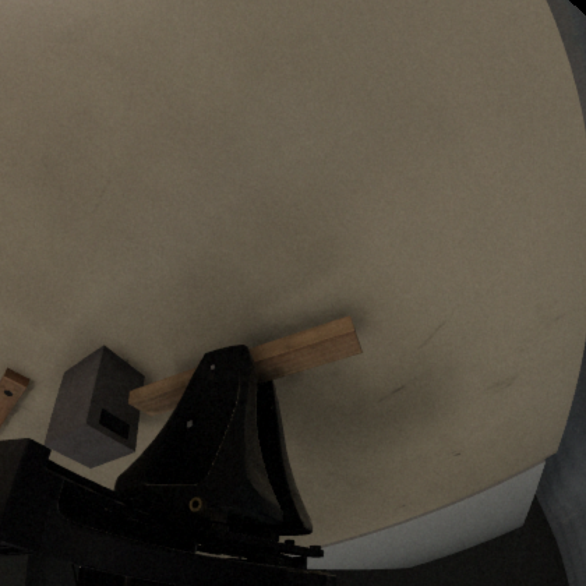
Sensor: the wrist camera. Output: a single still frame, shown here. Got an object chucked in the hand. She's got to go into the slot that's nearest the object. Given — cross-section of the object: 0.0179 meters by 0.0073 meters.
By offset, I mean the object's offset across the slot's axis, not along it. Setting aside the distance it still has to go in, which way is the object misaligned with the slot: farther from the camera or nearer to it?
Farther

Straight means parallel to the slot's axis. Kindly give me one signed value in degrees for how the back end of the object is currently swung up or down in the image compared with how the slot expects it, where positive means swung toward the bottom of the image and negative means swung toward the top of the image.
+6°

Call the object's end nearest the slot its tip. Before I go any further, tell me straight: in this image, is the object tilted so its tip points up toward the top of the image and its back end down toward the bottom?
Yes

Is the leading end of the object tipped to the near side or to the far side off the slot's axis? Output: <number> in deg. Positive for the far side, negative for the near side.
-1

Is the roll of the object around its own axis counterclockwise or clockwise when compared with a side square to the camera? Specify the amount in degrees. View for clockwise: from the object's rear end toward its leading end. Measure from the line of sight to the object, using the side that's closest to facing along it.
34° clockwise

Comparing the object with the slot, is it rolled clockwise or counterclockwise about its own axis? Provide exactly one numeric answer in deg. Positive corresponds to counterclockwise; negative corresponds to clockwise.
7

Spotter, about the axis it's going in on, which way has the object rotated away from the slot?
Counterclockwise
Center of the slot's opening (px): (115, 424)
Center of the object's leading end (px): (140, 404)
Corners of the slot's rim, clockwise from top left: (101, 407), (129, 425), (127, 440), (98, 423)
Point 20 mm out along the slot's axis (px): (142, 411)
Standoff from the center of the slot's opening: 14.1 mm
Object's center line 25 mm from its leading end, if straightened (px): (177, 386)
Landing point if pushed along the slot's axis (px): (122, 413)
